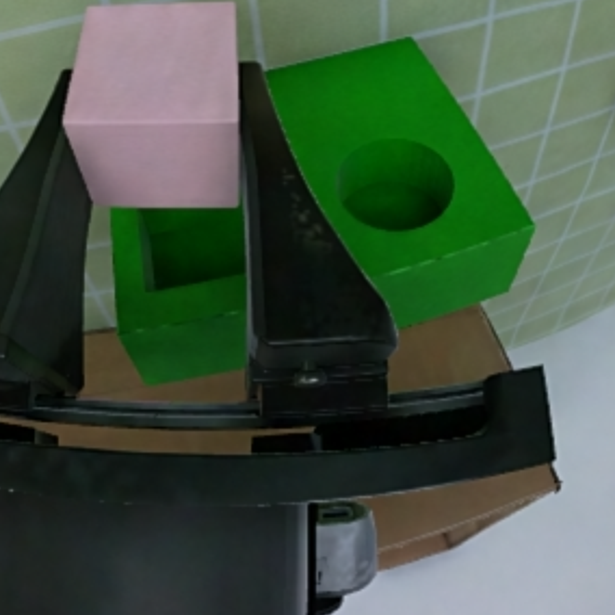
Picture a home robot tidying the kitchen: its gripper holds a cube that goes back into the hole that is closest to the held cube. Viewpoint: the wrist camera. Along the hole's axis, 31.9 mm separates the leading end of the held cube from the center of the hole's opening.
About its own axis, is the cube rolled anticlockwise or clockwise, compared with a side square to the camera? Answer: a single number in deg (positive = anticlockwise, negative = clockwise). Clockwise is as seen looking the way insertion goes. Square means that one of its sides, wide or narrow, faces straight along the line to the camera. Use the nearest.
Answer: -11

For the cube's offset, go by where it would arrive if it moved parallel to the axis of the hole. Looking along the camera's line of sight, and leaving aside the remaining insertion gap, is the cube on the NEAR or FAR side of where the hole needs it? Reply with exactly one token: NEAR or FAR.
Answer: FAR

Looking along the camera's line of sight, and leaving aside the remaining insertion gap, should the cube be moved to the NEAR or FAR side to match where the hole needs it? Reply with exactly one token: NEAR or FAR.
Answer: NEAR

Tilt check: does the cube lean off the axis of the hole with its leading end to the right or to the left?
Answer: left

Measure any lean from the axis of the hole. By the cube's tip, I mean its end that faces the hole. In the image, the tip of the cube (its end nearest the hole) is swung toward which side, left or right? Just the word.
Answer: left

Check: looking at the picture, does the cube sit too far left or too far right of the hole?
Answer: Too far left

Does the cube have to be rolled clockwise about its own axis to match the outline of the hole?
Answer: no

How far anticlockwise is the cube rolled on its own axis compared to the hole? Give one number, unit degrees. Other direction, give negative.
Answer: -11

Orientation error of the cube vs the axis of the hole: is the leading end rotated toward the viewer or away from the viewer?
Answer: away

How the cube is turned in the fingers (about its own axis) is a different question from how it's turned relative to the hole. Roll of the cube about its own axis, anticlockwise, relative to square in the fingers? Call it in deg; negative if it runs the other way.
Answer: -1

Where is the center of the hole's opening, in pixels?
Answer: (201, 229)

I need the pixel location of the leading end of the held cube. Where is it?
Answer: (169, 149)

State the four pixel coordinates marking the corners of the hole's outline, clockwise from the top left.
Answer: (135, 195), (250, 171), (276, 265), (144, 293)

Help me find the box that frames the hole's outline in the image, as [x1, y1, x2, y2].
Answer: [135, 171, 276, 293]

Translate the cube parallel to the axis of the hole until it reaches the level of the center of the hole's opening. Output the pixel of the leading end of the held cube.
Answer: (189, 223)

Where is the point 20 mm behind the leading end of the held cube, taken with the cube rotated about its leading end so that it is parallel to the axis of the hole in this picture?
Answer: (154, 90)
